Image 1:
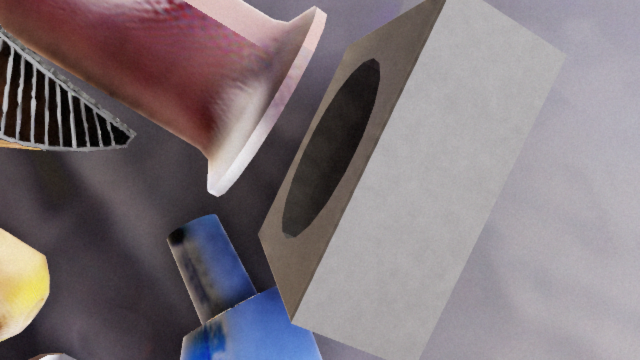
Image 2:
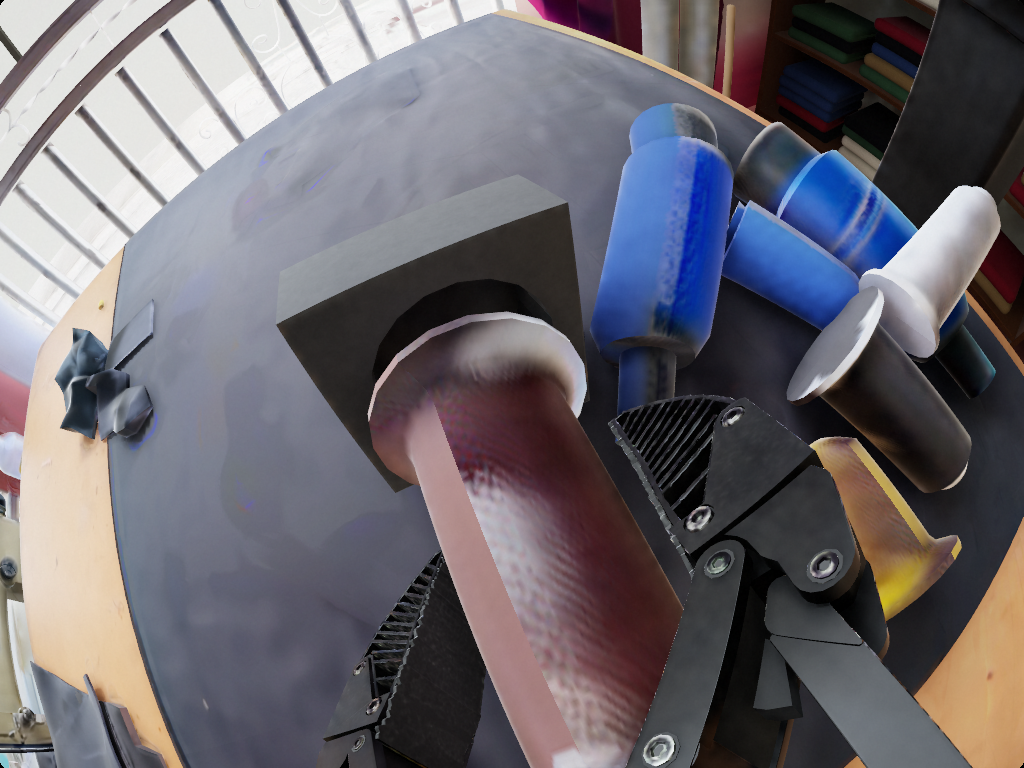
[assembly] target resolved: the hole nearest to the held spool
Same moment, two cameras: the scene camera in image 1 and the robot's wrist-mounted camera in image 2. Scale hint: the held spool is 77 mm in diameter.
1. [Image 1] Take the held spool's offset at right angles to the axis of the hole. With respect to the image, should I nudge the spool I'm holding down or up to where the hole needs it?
down

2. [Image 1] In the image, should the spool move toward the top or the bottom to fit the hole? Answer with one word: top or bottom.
bottom

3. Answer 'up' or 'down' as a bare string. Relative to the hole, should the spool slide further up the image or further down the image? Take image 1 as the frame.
down

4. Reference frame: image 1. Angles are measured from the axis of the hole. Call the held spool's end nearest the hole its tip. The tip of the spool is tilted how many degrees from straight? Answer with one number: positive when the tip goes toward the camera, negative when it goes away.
-2.0°

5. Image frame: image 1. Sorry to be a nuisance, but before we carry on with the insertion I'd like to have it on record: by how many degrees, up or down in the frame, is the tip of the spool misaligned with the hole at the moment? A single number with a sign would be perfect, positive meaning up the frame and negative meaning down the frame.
-4.4°

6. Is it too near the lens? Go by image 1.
Yes

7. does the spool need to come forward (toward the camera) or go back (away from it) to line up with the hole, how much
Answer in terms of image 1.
back, 4.8 mm

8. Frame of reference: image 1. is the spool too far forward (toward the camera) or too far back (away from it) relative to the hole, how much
too far forward, 4.8 mm
